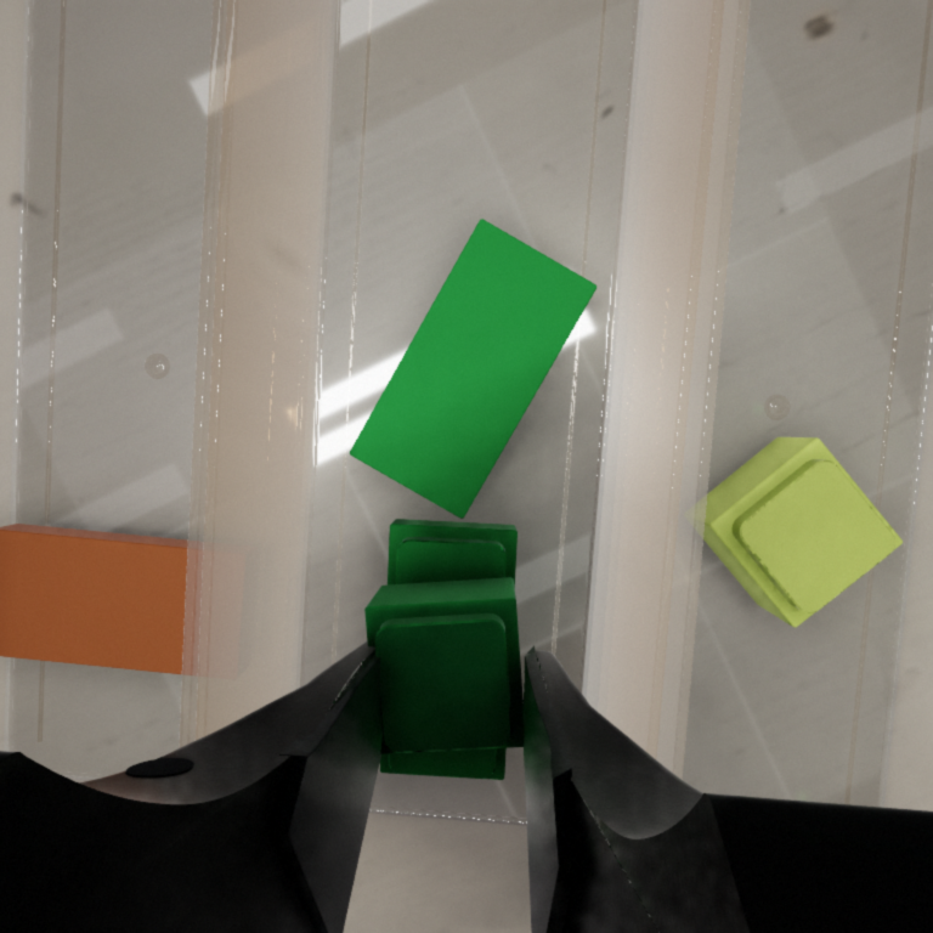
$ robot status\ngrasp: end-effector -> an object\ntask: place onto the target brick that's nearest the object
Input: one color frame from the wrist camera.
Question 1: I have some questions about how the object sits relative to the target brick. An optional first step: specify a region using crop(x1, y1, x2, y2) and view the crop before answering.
crop(200, 370, 720, 890)
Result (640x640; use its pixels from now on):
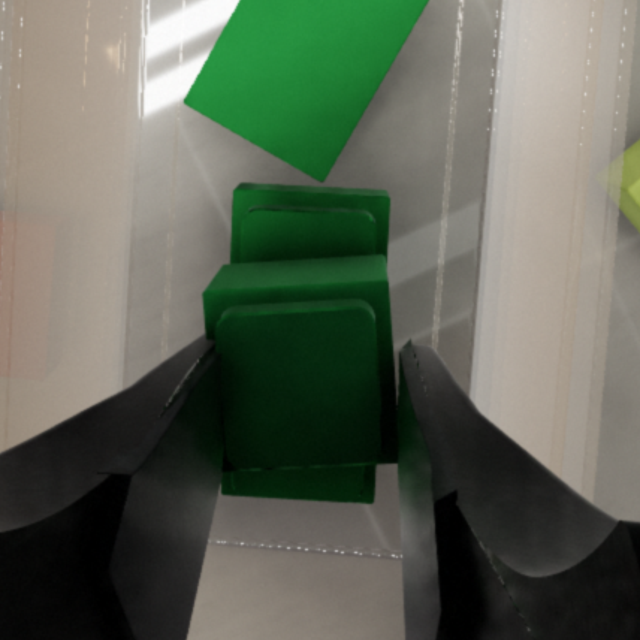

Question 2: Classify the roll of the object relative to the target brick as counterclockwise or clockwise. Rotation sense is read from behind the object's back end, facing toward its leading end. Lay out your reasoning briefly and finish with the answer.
Across its leading end, its midline runs from (228, 344) to (390, 334)
Matched to the target brick, that would run from (227, 334) to (390, 344)
So it's rolled about 7° counterclockwise
=> counterclockwise

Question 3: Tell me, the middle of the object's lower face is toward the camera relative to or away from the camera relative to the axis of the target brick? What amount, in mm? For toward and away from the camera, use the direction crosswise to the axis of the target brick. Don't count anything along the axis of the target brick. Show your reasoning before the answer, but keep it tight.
Leading end at (308, 339), target brick at (302, 357)
Gap along the axis ≈ 1.3 mm
Pushed straight on, it lands at (309, 337)
Its miss has a component of 21.1 px toward the camera
Scale that way ≈ 4.97 px/mm
Offset = 21.1 / 4.97 = 4.2 mm
=> 4.2 mm toward

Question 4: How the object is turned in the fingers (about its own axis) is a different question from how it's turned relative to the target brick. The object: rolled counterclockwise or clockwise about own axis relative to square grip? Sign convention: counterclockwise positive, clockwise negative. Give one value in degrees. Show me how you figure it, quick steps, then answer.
Across its leading end, its midline runs from (228, 344) to (390, 334)
Square in the fingers, that would run from (227, 335) to (390, 343)
So it's rolled about 6° counterclockwise
=> 6

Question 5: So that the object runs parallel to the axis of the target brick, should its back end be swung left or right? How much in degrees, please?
1° right
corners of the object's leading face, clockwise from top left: (221, 264), (384, 253), (396, 414), (234, 423)
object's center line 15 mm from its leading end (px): (303, 368)
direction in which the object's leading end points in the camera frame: [0.04, -0.06, 1.00]
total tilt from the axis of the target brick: 1°
